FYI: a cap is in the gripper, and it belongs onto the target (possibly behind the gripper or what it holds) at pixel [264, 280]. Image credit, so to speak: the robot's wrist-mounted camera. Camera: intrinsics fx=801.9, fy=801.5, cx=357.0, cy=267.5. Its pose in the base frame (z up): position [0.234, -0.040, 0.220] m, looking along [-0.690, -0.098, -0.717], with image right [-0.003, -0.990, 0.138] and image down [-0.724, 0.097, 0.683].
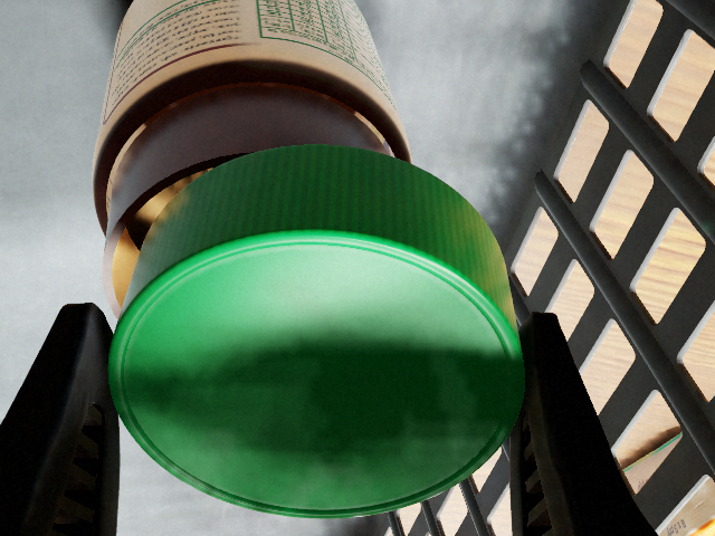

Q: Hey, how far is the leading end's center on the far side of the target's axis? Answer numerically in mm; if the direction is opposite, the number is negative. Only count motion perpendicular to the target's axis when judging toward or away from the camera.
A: 0.4

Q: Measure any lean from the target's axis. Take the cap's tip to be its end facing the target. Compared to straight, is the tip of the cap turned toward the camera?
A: No

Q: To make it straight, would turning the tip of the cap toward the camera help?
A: Yes

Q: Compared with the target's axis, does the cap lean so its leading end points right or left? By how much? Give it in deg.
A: 8.1 degrees right

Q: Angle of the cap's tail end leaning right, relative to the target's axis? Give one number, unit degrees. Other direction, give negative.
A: -8.1

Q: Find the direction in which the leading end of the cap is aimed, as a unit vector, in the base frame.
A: [-0.09, -0.14, -0.99]

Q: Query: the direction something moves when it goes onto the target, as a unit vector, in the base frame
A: [0.00, 0.00, -1.00]

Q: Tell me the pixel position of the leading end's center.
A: (322, 305)

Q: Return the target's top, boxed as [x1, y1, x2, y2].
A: [100, 151, 417, 379]

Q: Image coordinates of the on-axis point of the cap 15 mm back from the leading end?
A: (319, 363)

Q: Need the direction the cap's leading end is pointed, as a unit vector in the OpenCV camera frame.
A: [0.01, -0.62, 0.78]

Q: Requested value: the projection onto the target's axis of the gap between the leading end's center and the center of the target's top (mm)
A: 7.9

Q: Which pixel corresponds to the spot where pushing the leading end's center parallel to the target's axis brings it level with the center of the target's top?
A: (318, 275)

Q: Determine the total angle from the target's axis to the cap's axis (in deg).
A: 9.7
